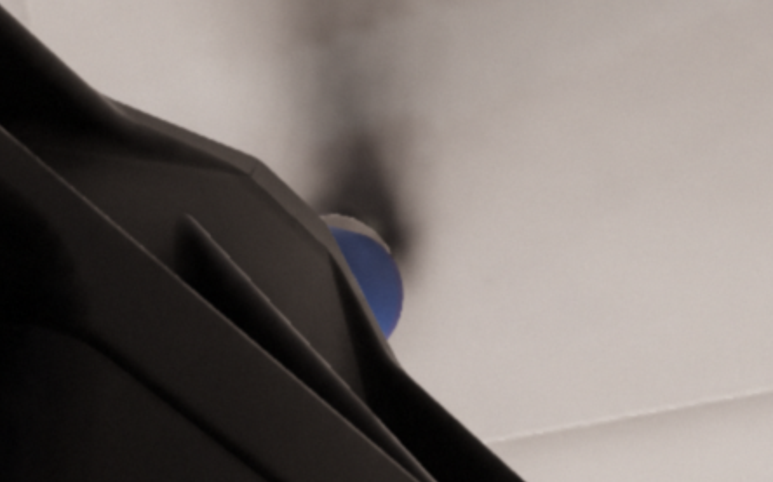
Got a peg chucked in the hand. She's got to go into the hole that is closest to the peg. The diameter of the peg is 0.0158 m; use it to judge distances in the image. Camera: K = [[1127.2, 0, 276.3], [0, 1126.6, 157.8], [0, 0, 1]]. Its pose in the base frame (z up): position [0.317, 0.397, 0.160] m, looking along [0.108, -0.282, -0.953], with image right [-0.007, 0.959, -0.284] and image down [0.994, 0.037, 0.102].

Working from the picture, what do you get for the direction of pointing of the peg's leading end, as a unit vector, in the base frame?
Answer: [0.25, 0.21, -0.95]
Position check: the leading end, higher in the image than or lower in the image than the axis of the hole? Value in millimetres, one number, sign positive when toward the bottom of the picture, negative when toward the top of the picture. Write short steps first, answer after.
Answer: Leading end at (344, 295), hole at (332, 280)
Gap along the axis ≈ 5.3 mm
Pushed straight in, it lands at (354, 286)
Its miss has a component of 5.4 px toward the bottom of the picture
Scale that way ≈ 7.67 px/mm
Offset = 5.4 / 7.67 = 0.7 mm
=> 0.7
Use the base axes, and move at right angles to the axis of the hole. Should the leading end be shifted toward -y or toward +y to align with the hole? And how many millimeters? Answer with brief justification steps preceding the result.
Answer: Move to the right ≈ -2.8 mm, along [-0.01, 1.00, 0.00]
Move toward the bottom of the picture ≈ -0.7 mm, along [1.00, 0.01, 0.00]
y: -2.8 × 1.0 + -0.7 × 0.01 = -2.8 mm
=> 2.8 mm -y
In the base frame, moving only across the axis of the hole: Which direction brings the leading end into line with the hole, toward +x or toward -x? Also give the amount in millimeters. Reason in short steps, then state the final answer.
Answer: Move to the right ≈ -2.8 mm, along [-0.01, 1.00, 0.00]
Move toward the bottom of the picture ≈ -0.7 mm, along [1.00, 0.01, 0.00]
x: -2.8 × -0.01 + -0.7 × 1.0 = -0.7 mm
=> 0.7 mm -x
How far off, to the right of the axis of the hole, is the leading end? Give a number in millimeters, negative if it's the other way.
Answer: 2.8
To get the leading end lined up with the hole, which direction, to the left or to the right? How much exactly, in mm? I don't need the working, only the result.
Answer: 2.8 mm left
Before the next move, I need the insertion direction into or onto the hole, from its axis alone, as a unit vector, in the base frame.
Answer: [0.00, 0.00, -1.00]
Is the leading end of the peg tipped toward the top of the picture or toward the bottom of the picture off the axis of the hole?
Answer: Down
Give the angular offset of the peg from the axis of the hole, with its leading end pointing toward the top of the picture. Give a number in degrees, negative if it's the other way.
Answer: -15
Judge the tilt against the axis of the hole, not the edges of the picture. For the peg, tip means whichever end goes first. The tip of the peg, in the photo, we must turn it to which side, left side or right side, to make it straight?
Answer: left
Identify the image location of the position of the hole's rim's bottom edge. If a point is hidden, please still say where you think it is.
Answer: (332, 344)
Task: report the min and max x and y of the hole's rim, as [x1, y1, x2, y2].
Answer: [269, 215, 397, 344]
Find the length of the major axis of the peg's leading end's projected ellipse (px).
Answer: 129
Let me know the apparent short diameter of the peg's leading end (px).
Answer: 117
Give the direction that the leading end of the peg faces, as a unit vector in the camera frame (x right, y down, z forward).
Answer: [0.46, 0.16, 0.87]
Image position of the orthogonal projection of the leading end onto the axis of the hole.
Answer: (322, 288)
